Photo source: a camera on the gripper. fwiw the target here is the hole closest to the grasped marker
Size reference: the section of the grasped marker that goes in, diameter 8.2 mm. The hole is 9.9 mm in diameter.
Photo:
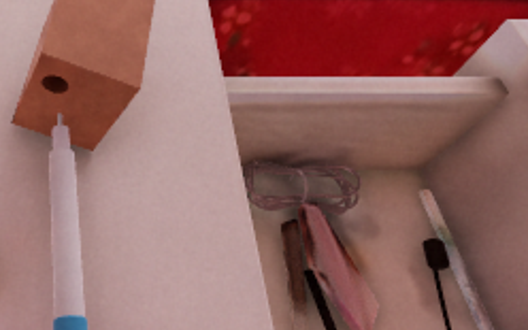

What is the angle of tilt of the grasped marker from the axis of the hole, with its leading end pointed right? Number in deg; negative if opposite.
-15
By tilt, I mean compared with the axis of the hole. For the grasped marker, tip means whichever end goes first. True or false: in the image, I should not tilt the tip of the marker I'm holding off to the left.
True
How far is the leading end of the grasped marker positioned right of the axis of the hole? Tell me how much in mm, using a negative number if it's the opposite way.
4.2
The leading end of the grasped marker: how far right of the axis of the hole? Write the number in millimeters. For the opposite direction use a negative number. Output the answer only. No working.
4.2
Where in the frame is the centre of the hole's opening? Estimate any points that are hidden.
x=55, y=84
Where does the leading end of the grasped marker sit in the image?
x=59, y=113
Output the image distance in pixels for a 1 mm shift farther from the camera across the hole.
1.7
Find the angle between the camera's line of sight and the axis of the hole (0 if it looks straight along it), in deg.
54
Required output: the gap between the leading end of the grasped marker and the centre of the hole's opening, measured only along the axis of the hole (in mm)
9.5
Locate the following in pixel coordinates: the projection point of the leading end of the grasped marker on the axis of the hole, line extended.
x=48, y=106
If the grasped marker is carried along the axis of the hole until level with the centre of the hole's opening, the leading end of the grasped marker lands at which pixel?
x=65, y=92
